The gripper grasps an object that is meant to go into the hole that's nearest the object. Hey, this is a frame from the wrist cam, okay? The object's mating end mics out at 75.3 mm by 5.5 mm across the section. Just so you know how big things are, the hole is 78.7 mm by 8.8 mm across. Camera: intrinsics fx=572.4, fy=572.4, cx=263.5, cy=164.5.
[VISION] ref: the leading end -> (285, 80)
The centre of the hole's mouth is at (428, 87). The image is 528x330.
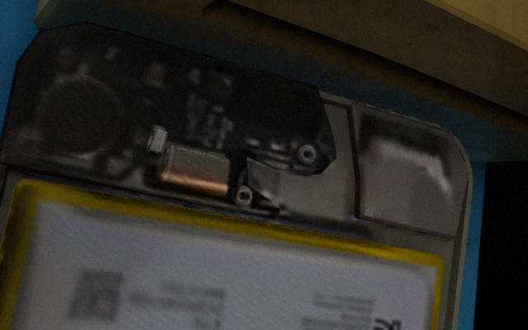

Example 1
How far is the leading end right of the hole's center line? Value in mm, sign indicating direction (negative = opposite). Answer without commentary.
-22.3
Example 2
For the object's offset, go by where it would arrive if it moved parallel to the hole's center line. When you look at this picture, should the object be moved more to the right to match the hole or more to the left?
right
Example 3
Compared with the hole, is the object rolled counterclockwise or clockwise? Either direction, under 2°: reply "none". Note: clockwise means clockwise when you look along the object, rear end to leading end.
Counterclockwise
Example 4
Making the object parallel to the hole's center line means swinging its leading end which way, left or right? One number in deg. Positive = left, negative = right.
1
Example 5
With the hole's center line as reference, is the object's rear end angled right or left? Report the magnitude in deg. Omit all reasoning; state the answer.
Left, 1°
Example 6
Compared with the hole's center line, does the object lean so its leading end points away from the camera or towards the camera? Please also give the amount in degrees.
Away, 1°
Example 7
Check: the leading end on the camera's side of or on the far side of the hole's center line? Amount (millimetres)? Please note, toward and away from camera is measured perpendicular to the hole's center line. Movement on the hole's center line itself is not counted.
Camera's side, 4.8 mm
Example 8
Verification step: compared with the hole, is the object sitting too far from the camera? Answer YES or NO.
NO
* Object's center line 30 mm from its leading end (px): (251, 271)
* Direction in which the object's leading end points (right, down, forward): [0.17, -0.97, 0.14]
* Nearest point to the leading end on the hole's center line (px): (425, 105)
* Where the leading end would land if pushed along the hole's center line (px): (288, 62)
